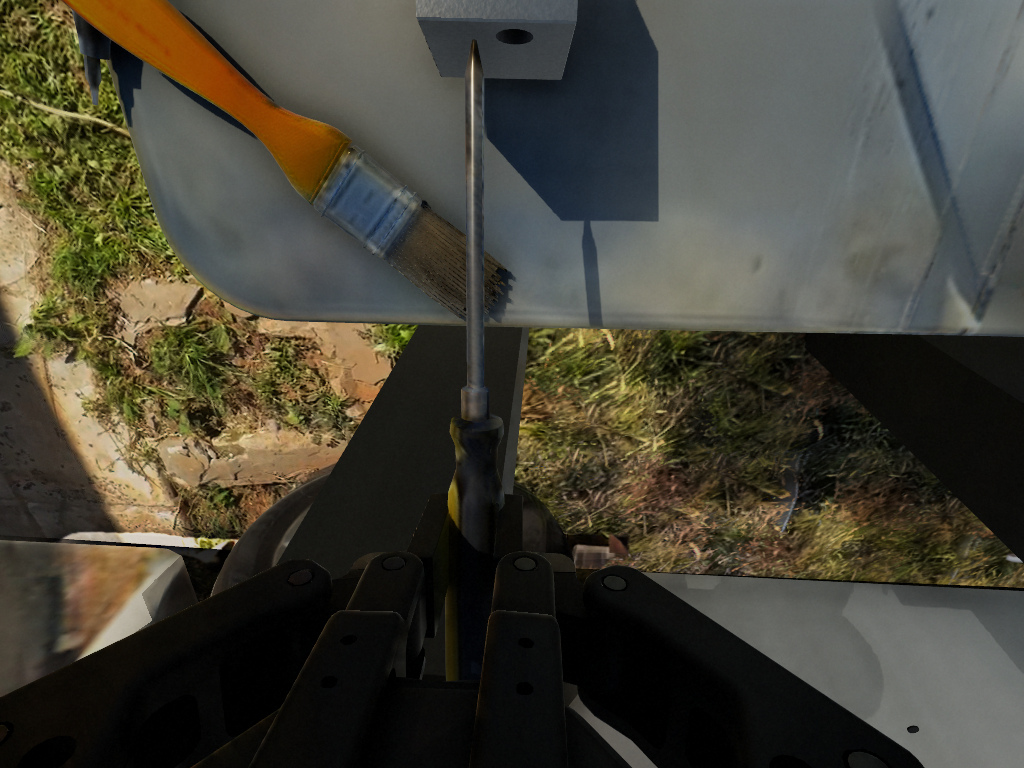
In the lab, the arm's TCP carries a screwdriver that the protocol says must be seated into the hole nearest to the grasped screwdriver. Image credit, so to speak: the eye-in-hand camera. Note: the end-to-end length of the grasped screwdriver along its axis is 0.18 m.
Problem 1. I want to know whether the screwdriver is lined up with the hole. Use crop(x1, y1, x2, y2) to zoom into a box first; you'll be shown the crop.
crop(400, 20, 580, 200)
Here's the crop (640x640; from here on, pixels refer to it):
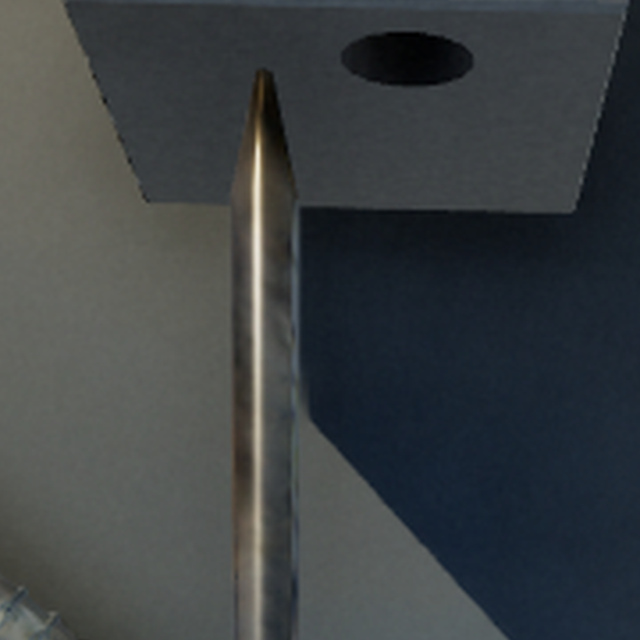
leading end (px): (264, 72)
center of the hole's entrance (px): (407, 60)
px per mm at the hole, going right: 14.7
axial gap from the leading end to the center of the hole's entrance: 2 mm
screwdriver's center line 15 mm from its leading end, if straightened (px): (262, 317)

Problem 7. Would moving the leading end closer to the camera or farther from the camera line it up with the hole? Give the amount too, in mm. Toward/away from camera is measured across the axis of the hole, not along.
3 mm farther

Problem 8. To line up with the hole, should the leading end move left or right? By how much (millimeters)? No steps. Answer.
10 mm right

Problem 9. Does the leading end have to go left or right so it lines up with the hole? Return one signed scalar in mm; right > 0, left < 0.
10

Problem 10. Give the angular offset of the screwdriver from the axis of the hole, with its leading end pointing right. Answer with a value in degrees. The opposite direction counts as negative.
0

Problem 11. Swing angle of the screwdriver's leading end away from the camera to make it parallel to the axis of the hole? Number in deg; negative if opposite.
-1
